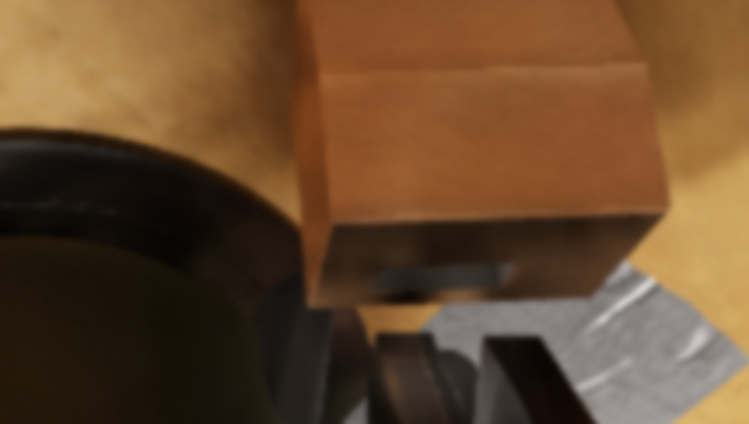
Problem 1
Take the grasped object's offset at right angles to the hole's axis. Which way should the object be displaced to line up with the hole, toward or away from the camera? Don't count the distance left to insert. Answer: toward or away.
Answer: toward
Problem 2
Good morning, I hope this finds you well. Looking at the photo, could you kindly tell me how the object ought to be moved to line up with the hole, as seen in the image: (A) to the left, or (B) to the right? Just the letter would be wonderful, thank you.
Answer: B
